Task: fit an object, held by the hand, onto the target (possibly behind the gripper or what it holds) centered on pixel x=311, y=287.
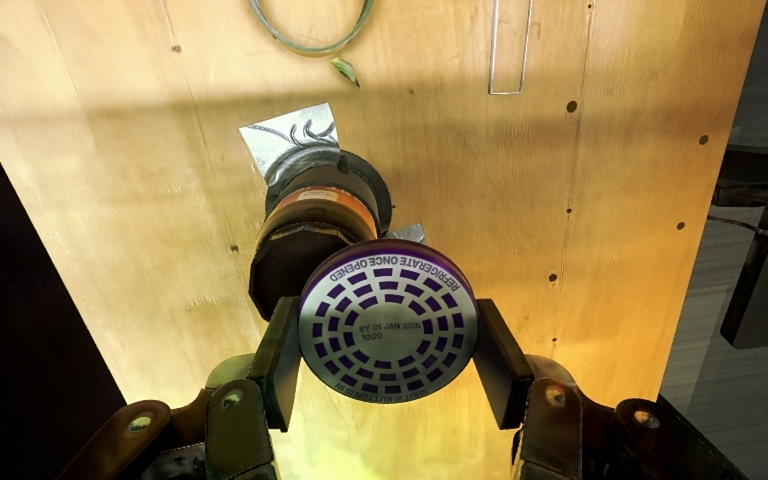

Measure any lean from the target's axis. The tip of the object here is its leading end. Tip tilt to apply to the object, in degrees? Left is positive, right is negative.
+4°

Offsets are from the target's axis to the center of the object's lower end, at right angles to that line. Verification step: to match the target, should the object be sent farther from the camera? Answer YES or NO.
YES

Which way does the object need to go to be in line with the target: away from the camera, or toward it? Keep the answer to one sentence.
It needs to go away from the camera.

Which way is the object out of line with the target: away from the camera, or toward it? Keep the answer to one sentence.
It is out of line toward the camera.

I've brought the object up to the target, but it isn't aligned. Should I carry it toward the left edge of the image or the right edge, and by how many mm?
The left edge, 32 mm

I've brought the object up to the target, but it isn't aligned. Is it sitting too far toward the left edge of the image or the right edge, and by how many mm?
The right edge, 32 mm
